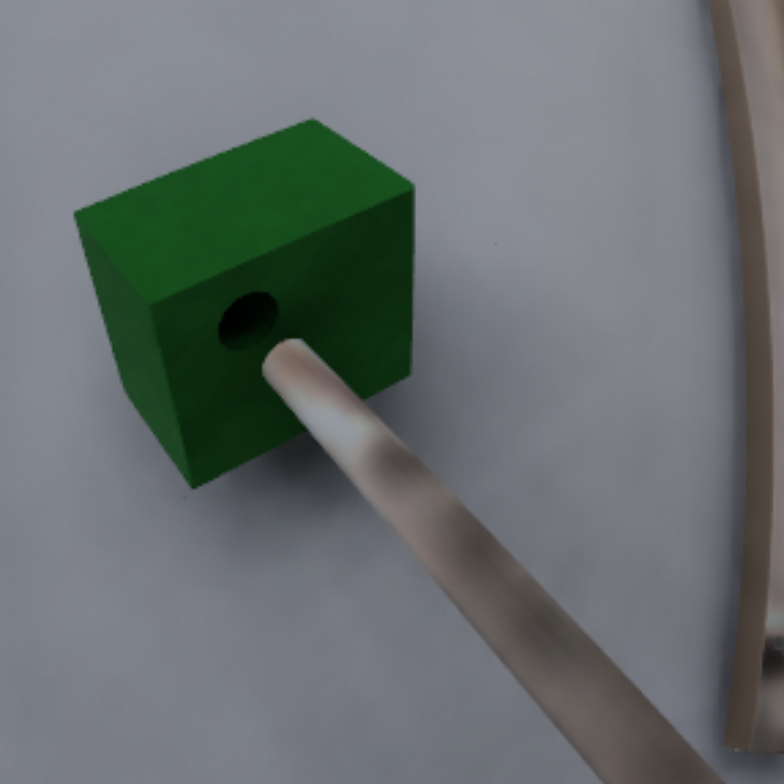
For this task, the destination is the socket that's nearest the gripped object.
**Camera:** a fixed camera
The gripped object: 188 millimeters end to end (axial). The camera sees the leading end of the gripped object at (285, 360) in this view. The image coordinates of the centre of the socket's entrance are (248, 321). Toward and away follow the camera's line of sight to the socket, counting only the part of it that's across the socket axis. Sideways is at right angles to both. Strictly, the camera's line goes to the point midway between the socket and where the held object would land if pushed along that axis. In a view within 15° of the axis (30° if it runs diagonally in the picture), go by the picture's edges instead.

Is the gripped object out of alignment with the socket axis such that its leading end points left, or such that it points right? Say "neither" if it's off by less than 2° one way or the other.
neither
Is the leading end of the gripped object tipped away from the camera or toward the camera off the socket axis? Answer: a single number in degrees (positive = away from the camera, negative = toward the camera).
-1
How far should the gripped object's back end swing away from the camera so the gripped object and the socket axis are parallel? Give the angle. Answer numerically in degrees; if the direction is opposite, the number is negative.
-1
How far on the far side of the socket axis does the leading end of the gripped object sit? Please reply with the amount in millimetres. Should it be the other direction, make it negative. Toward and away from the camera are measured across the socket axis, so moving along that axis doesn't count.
6.3
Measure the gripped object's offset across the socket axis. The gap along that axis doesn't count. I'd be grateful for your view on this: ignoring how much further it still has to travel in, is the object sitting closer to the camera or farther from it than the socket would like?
farther
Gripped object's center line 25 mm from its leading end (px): (377, 462)
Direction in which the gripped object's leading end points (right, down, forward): [-0.48, -0.56, 0.67]
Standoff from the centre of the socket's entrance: 5.8 mm
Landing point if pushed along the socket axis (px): (266, 340)
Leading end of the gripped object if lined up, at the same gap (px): (267, 341)
